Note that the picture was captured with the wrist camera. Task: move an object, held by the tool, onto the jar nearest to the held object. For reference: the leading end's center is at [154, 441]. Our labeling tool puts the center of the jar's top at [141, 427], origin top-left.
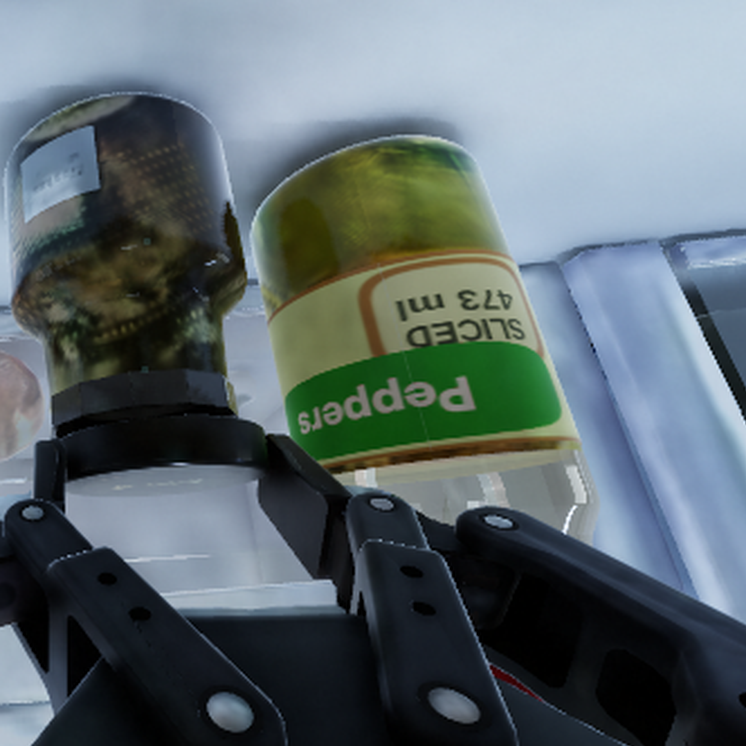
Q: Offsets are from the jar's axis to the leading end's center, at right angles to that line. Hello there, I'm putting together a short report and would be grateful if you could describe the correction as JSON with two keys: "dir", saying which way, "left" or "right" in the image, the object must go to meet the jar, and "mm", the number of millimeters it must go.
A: {"dir": "left", "mm": 3.1}

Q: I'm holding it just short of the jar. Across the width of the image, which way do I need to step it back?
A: To the left.

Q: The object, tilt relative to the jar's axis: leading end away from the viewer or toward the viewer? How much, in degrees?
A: away, 1°

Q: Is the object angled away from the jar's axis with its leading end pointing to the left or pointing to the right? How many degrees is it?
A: right, 1°

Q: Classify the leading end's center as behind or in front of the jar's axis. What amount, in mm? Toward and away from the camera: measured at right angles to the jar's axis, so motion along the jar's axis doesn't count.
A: Hard to tell from this view: probably between 7.0 mm in front and 6.0 mm behind. A closer look or another angle would help.

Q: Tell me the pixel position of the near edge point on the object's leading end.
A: [152, 416]

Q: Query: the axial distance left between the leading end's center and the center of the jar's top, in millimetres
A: 3.6 mm

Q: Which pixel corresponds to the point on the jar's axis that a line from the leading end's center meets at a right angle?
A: [143, 440]

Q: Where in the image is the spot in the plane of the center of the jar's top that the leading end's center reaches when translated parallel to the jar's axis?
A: [153, 429]
